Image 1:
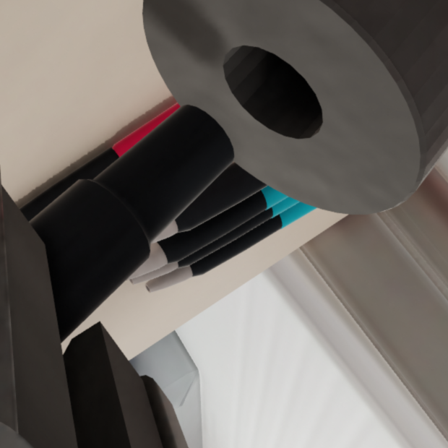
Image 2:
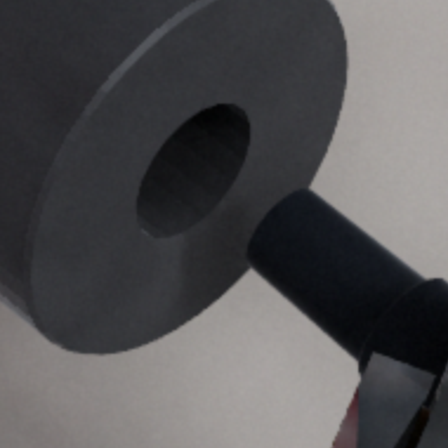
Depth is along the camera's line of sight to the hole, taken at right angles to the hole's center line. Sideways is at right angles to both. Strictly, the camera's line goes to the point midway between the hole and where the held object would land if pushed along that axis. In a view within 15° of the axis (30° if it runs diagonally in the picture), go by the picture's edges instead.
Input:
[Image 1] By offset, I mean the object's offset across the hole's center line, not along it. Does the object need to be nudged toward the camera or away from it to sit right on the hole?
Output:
Toward it

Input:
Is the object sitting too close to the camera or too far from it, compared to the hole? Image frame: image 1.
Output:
Too far

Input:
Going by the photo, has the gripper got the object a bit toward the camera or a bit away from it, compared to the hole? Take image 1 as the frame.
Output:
A bit away from the camera, 1.8 mm.

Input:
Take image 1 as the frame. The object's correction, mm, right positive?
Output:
2.2 mm

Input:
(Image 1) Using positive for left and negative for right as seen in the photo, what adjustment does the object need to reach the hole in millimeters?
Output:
-2.2 mm

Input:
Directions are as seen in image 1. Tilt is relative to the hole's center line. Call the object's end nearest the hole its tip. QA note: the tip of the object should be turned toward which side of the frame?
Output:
Left

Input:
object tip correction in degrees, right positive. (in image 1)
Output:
-5

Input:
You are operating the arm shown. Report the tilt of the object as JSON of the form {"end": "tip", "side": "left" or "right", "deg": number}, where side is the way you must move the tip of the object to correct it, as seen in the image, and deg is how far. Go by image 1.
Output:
{"end": "tip", "side": "left", "deg": 5}
